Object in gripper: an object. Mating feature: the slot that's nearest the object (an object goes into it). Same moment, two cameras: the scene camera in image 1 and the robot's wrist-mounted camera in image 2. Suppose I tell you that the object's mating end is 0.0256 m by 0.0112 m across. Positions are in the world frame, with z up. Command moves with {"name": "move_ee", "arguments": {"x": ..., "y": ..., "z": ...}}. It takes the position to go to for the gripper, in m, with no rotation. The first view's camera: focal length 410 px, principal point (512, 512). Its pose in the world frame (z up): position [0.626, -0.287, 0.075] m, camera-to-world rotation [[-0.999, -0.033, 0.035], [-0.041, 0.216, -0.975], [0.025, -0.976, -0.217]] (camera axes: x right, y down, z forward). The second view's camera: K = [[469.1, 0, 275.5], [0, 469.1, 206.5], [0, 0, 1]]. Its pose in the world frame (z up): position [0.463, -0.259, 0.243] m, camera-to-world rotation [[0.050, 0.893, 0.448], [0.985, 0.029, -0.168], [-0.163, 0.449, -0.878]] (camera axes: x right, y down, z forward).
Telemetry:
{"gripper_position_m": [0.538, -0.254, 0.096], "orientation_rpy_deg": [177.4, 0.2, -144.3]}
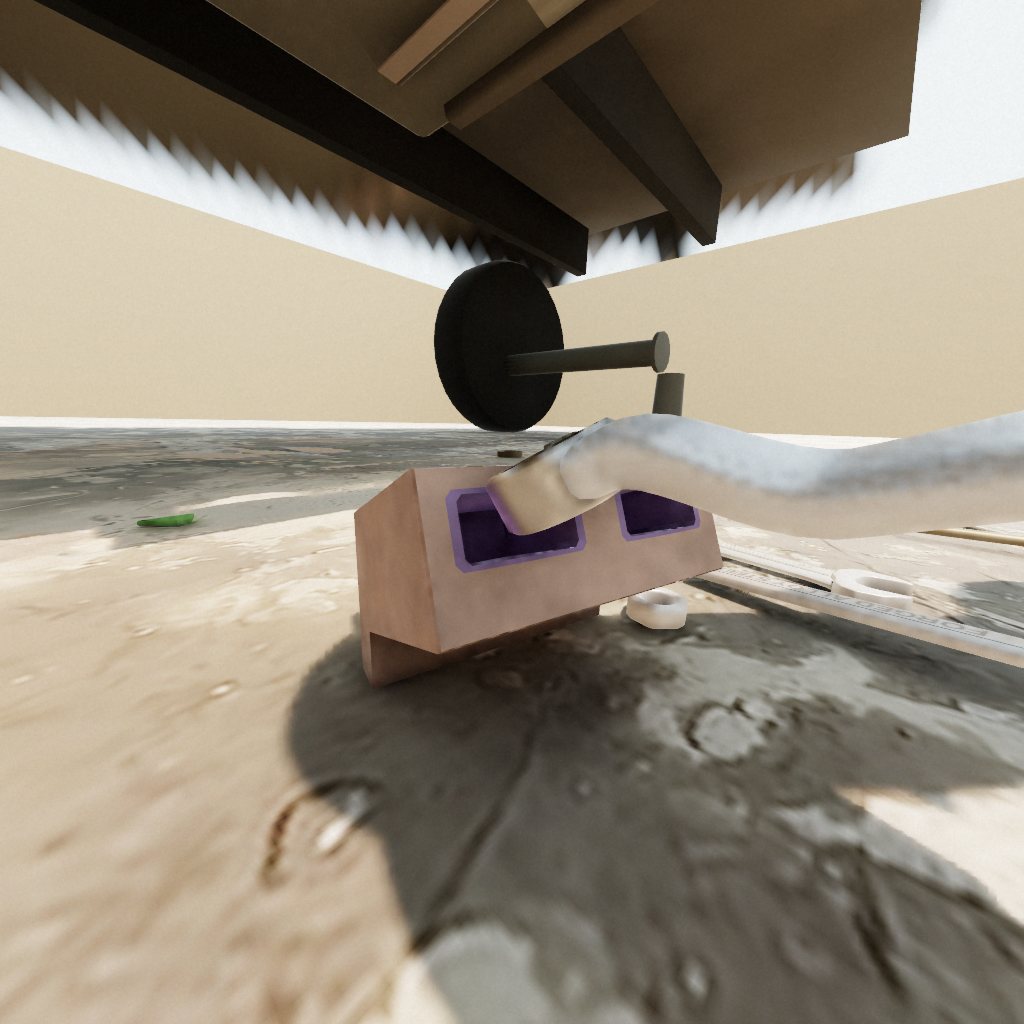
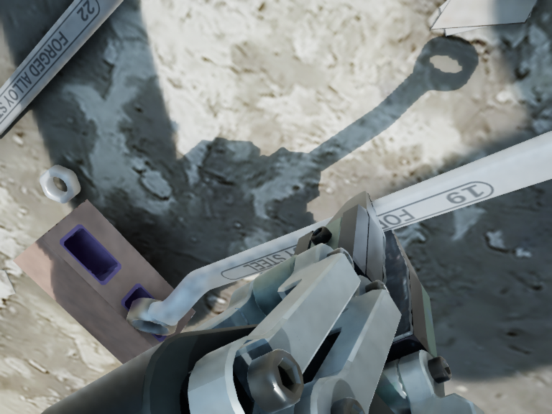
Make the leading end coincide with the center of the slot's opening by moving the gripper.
{"name": "move_ee", "arguments": {"x": 0.537, "y": -0.252, "z": 0.090}}
